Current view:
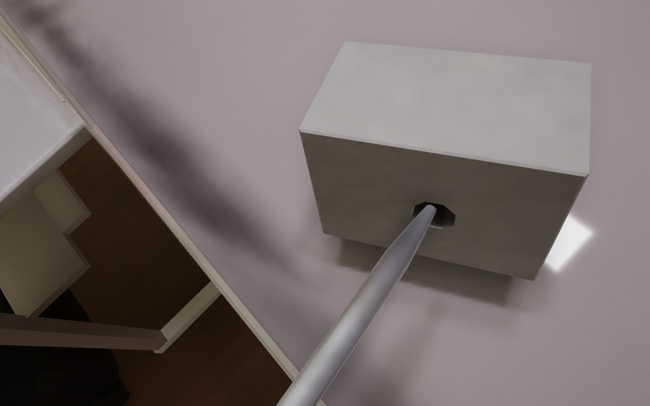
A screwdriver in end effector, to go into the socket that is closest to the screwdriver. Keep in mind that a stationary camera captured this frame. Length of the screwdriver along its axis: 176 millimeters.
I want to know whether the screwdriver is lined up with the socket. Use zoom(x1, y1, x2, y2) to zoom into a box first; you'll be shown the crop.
zoom(310, 110, 530, 330)
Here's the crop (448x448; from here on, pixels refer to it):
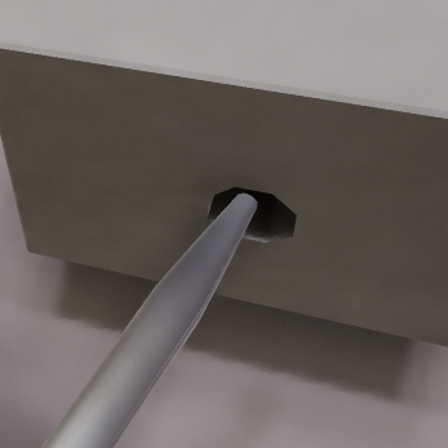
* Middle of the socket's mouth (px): (250, 217)
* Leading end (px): (249, 198)
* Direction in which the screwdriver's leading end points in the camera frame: [0.57, -0.68, 0.45]
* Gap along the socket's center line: 4 mm
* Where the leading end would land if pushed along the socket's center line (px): (255, 174)
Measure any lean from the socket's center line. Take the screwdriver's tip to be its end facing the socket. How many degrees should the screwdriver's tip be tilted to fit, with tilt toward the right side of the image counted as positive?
-16°
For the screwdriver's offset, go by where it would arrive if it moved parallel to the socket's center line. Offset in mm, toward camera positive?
9 mm
